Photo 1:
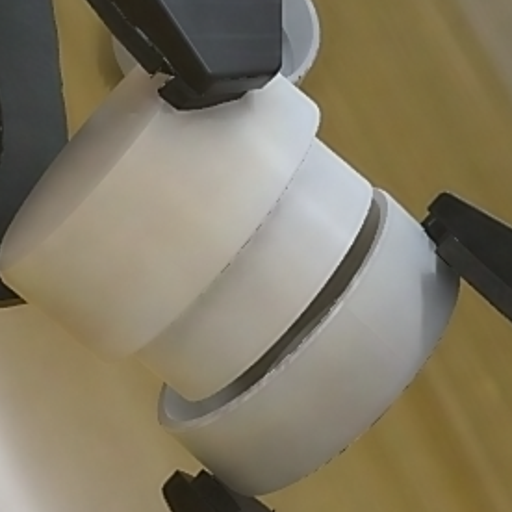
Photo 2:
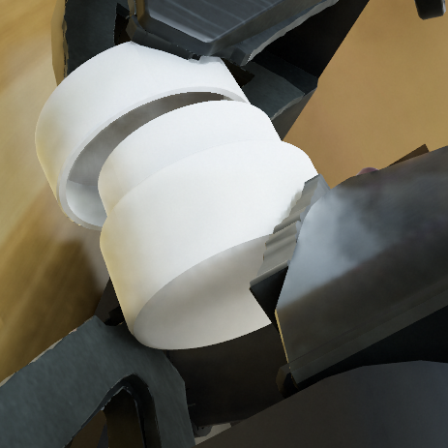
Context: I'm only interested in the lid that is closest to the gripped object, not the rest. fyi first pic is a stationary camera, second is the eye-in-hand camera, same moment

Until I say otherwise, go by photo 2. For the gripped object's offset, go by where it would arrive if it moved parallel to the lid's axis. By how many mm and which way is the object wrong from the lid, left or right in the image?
3.7 mm right
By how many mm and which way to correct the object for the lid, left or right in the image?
3.7 mm left
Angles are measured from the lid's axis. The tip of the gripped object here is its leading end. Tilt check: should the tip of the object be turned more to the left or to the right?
left
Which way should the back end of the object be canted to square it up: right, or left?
It should be canted right.
